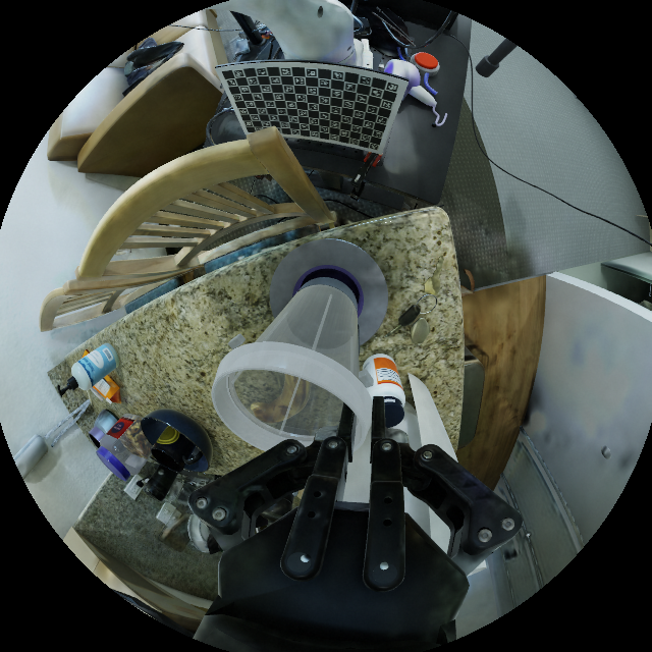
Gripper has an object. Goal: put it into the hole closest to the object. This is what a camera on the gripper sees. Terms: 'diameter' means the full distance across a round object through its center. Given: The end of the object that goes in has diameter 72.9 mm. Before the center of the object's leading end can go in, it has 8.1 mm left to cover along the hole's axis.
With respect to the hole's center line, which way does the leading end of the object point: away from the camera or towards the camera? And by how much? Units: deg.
10° towards
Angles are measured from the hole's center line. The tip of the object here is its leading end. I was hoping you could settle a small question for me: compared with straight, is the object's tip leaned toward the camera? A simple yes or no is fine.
Yes
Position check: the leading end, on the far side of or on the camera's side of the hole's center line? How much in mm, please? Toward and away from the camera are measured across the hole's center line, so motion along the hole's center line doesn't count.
4.4 mm to the far side
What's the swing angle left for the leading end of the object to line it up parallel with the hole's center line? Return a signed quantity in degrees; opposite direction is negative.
1
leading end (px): (326, 306)
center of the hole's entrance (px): (327, 300)
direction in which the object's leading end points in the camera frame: [0.16, -0.52, 0.84]
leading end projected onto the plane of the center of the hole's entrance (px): (326, 304)
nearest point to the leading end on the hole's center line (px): (326, 302)
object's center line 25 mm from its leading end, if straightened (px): (323, 313)
